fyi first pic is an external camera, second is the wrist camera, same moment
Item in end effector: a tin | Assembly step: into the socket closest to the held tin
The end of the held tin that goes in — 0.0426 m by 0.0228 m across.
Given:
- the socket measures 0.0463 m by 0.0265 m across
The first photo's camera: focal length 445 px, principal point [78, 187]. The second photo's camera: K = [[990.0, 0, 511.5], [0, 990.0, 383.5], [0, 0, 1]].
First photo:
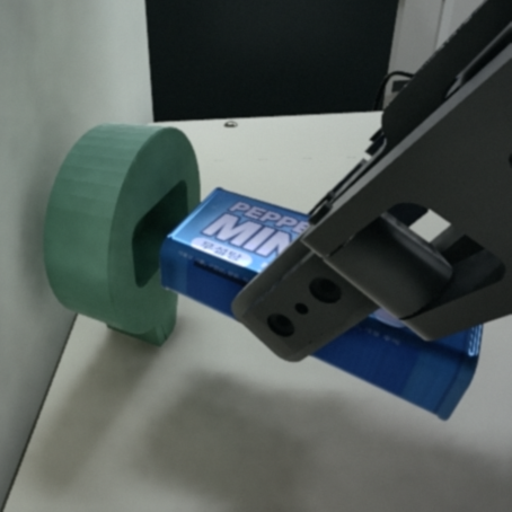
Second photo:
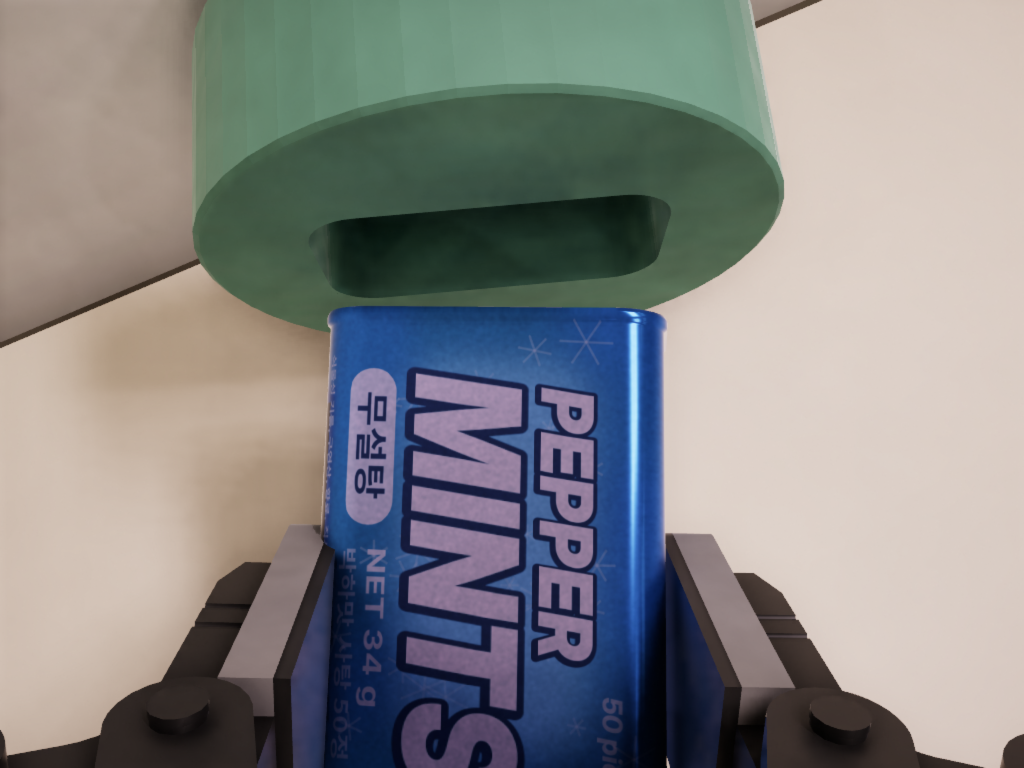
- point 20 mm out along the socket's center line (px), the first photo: [217, 241]
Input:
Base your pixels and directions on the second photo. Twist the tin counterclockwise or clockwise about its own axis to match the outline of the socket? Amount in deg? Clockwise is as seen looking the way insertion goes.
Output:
6.9° clockwise
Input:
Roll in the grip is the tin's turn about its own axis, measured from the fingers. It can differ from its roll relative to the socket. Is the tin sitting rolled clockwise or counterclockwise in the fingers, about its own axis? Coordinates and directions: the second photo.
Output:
counterclockwise
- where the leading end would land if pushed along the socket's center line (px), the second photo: [494, 249]
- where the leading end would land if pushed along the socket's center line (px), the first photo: [163, 229]
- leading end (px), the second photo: [501, 326]
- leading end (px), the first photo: [192, 235]
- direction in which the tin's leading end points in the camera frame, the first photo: [-0.74, -0.29, 0.60]
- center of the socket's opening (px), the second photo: [492, 251]
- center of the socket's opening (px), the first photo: [163, 230]
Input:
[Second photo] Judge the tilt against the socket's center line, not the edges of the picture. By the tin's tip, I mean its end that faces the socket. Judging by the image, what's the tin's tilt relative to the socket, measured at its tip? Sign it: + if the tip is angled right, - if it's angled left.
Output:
7.5°
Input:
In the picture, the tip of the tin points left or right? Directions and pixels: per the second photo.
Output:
right
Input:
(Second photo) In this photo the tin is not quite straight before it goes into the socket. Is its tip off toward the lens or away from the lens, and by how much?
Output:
Toward the lens, 6.3°
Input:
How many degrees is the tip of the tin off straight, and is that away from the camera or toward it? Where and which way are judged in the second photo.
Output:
6.3°, toward the camera
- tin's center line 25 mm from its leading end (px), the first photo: [261, 262]
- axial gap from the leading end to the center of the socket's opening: 10.9 mm
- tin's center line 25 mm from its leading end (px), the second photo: [494, 520]
